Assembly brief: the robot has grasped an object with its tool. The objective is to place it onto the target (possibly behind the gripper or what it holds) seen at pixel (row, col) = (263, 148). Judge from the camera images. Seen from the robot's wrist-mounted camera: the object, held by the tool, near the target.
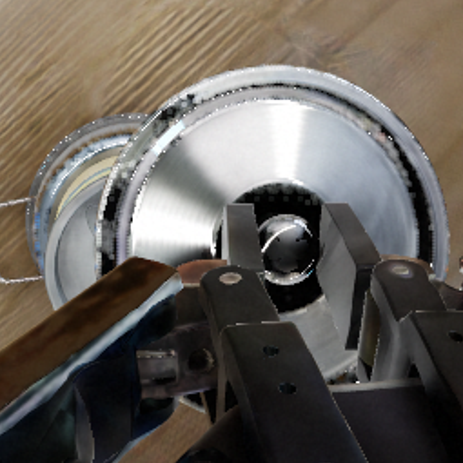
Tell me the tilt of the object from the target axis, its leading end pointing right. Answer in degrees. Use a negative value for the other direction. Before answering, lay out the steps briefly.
Leading end at (277, 246)
10 mm back along its center line: (284, 249)
If it were straight, that would be at (287, 255)
The difference has a component of 3.5 px left
At about 3.74 px/mm, that's 3.5 / 3.74 = 0.9 mm
Its back end leans asin(0.9 / 10) = 5° that way, so its leading end points right
=> 5
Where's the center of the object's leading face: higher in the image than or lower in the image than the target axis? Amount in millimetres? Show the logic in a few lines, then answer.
Leading end at (277, 246), target at (148, 263)
Gap along the axis ≈ 40.9 mm
Pushed straight on, it lands at (243, 218)
Its miss has a component of 42.3 px up in the image
Scale that way ≈ 2.99 px/mm
Offset = 42.3 / 2.99 = 14.1 mm
=> 14.1 mm higher
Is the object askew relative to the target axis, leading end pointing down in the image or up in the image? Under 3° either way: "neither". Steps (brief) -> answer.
Leading end at (277, 246)
10 mm back along its center line: (284, 249)
If it were straight, that would be at (287, 255)
The difference has a component of 6.7 px up in the image
At about 3.79 px/mm, that's 6.7 / 3.79 = 1.8 mm
Its back end leans asin(1.8 / 10) = 10° that way, so its leading end points down in the image
=> Down
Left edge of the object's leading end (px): (121, 250)
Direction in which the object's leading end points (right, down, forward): [-0.03, 0.03, 1.00]
